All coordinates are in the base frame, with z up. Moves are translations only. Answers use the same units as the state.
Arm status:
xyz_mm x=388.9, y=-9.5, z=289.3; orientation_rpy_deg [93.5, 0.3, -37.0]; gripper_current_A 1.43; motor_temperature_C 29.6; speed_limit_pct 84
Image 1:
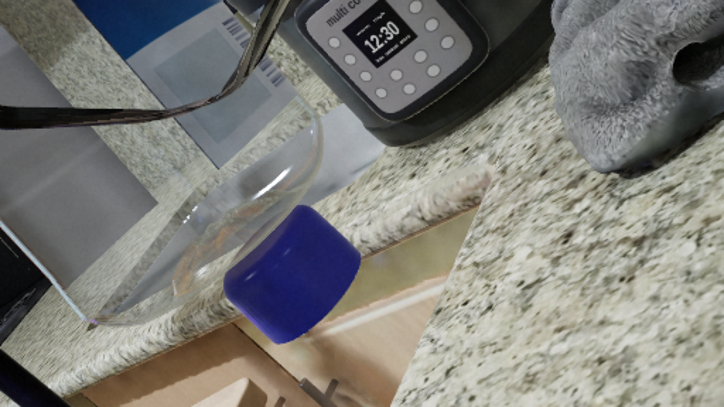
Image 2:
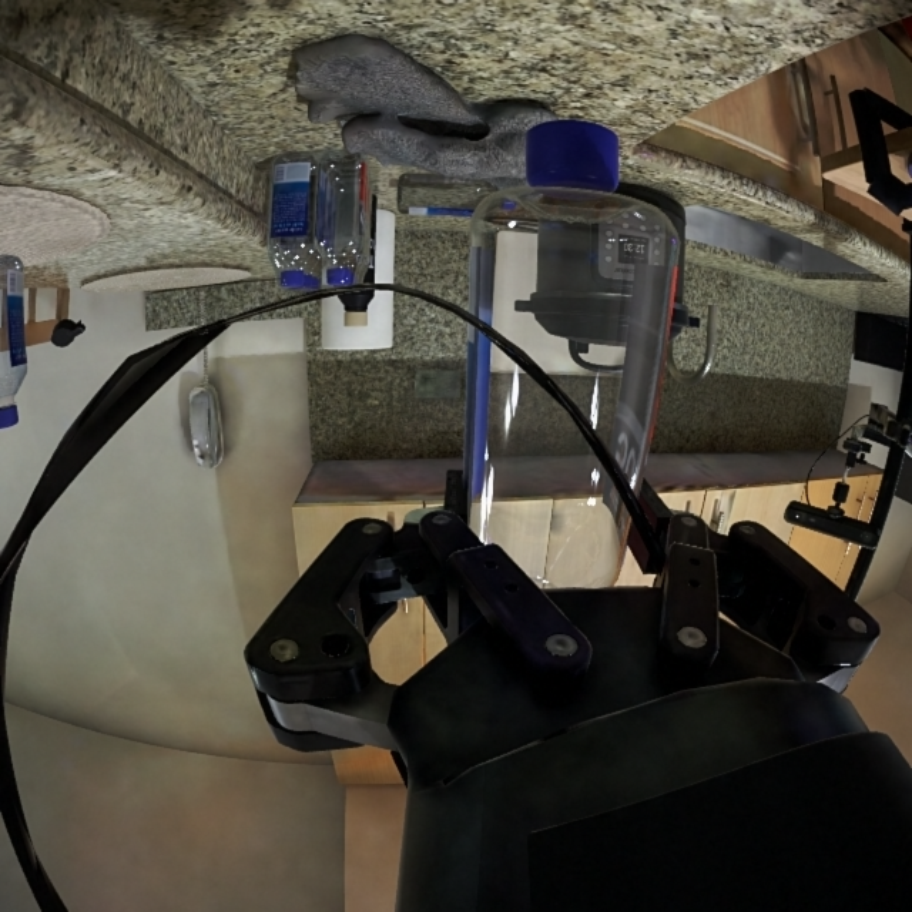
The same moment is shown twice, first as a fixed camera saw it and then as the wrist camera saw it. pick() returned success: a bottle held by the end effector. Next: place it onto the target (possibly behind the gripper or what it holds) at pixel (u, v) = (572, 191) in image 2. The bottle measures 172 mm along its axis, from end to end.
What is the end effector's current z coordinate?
289.3
